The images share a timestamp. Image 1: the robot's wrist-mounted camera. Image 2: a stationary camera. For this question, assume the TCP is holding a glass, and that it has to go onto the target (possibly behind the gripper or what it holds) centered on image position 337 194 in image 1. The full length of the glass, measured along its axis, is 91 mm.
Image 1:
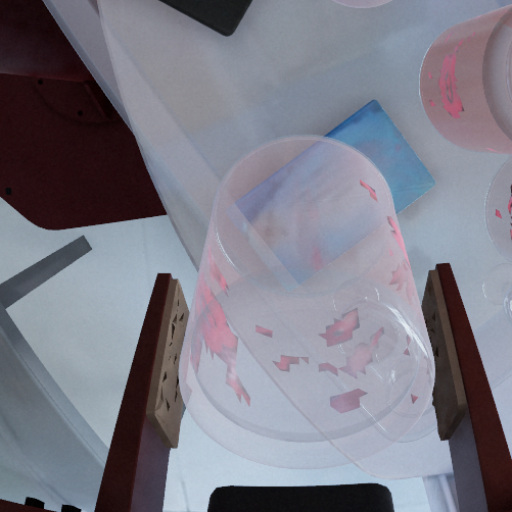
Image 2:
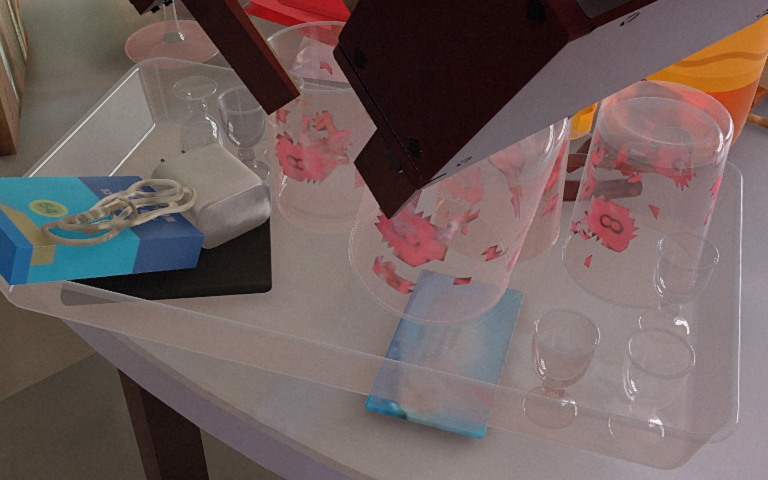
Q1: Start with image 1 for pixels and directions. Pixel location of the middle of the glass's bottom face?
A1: (303, 220)

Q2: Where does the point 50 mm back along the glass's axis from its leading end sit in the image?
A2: (305, 297)

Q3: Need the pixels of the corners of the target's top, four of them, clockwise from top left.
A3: (233, 202), (375, 96), (438, 184), (299, 286)

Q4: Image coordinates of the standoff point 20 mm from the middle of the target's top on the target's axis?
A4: (340, 201)

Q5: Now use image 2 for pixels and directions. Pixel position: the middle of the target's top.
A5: (451, 339)

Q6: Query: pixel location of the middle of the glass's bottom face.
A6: (429, 256)

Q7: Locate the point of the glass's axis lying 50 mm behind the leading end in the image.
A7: (457, 177)

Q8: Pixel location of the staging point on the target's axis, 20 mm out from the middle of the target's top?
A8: (454, 309)

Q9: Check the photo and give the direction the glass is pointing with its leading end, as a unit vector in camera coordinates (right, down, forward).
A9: [-0.17, 0.59, 0.79]

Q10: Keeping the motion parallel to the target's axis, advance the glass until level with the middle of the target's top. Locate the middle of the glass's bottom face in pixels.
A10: (422, 355)

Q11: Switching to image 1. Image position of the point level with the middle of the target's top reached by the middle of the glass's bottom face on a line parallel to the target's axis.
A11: (302, 194)

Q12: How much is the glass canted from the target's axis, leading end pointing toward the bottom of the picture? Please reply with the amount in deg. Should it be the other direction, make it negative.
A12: -14.6

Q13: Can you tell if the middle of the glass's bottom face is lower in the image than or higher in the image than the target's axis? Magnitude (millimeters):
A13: 0 mm

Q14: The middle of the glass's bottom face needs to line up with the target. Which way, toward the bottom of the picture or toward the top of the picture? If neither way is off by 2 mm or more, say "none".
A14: none

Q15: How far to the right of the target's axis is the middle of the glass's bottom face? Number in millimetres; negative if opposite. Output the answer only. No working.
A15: -17

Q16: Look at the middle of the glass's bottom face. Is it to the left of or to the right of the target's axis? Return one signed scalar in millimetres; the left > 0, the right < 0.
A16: 17

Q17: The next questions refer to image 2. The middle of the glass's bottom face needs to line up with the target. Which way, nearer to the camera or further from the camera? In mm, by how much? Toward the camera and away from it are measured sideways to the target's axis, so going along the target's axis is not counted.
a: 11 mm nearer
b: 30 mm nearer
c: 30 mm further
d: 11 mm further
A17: d

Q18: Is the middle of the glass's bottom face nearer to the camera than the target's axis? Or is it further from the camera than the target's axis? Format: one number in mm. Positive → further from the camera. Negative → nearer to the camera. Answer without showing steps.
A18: -11

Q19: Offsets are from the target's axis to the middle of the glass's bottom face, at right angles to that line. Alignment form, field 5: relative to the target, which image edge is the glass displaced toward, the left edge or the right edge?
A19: Left edge

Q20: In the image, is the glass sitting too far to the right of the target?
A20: No

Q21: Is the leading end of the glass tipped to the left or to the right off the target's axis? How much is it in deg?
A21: left, 9.8°

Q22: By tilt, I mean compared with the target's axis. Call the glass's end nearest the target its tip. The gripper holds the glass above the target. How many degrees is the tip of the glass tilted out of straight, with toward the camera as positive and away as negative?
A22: -10.9°

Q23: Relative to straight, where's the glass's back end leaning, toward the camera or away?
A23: It's leaning toward the camera.
